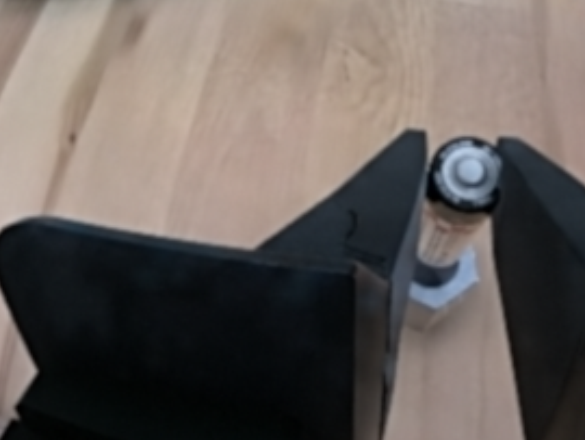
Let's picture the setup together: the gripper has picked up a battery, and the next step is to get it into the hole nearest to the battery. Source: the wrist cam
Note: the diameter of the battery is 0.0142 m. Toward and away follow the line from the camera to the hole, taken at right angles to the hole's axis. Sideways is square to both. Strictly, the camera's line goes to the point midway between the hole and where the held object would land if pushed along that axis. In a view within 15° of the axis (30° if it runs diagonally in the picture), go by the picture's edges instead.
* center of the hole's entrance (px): (430, 260)
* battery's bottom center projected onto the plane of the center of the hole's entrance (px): (425, 268)
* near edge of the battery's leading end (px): (427, 264)

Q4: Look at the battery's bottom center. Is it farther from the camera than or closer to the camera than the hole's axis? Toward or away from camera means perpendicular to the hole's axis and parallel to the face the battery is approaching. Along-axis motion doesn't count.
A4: closer

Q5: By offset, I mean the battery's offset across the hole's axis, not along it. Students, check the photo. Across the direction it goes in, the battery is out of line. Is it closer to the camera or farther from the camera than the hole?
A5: Closer
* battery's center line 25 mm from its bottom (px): (452, 211)
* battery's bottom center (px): (439, 239)

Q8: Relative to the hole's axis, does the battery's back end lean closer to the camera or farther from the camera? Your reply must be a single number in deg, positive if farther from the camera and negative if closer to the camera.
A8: -7

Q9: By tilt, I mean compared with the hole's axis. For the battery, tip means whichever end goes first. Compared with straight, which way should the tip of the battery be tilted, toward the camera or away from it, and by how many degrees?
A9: Toward the camera, 7°
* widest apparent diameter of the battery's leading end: 57 px
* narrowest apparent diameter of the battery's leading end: 54 px
